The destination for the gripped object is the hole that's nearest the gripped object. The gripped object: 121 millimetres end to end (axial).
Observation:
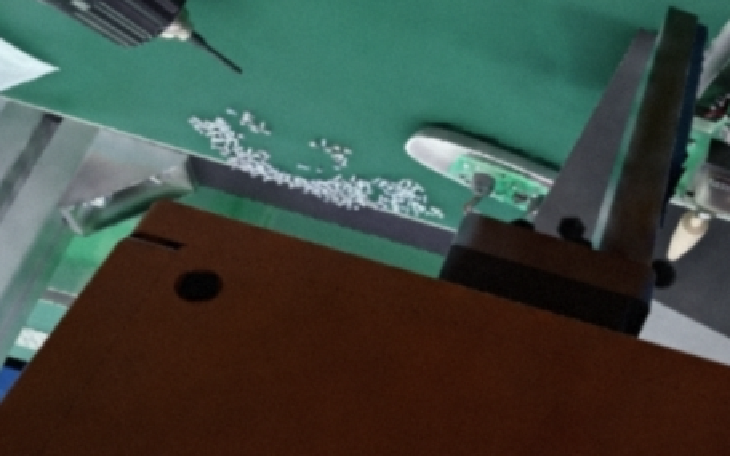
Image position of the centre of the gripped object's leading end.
(672, 255)
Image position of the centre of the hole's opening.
(659, 274)
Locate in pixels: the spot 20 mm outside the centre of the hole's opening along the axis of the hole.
(676, 249)
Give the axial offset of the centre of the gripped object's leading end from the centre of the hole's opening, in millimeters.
10
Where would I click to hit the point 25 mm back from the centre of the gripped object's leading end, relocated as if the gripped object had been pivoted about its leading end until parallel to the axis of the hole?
(695, 221)
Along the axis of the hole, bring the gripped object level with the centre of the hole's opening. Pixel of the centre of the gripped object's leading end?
(663, 268)
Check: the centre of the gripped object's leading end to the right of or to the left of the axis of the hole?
right
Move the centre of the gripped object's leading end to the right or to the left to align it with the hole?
left
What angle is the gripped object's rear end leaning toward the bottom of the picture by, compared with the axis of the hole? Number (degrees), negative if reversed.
0
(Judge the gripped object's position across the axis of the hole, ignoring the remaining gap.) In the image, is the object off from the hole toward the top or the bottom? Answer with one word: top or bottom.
top
